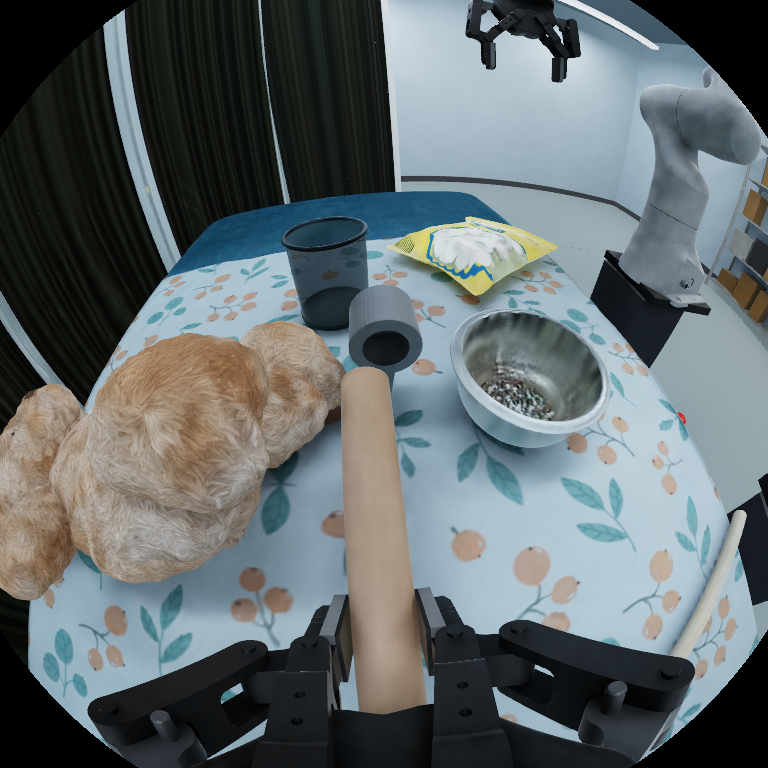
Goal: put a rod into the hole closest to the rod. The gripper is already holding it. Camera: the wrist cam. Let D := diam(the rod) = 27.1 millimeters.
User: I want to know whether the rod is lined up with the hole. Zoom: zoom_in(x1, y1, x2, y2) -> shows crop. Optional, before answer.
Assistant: zoom_in(200, 210, 530, 540)
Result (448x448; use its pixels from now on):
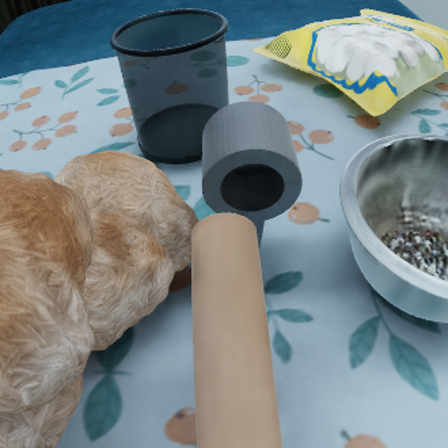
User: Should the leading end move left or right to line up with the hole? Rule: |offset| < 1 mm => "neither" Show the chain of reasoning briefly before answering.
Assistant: Leading end at (223,232), hole at (252,188)
Gap along the axis ≈ 32.8 mm
Pushed straight in, it lands at (221,180)
Its miss has a component of 30.2 px left
Scale that way ≈ 2.1 px/mm
Offset = 30.2 / 2.1 = 14.4 mm
Answer: right
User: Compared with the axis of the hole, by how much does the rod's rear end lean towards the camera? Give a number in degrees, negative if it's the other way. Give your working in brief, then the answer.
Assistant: Leading end at (223,232)
50 mm back along its center line: (231,343)
If it were straight, that would be at (229,340)
The difference has a component of 3.8 px away from the camera
At about 1.3 px/mm, that's 3.8 / 1.3 = 2.9 mm
Its rear end leans asin(2.9 / 50) = 3° that way, so its leading end points towards the camera
Answer: -3
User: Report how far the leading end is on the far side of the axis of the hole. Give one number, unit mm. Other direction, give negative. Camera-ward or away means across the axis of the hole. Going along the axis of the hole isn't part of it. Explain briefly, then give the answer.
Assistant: Leading end at (223,232), hole at (252,188)
Gap along the axis ≈ 32.8 mm
Pushed straight in, it lands at (221,180)
Its miss has a component of 10.6 px towards the camera
Scale that way ≈ 1.56 px/mm
Offset = 10.6 / 1.56 = 6.8 mm
Answer: -6.8
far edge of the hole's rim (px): (253,211)
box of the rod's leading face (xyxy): [191, 211, 256, 251]
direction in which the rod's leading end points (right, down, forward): [-0.09, -0.79, 0.61]
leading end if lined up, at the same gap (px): (258,240)
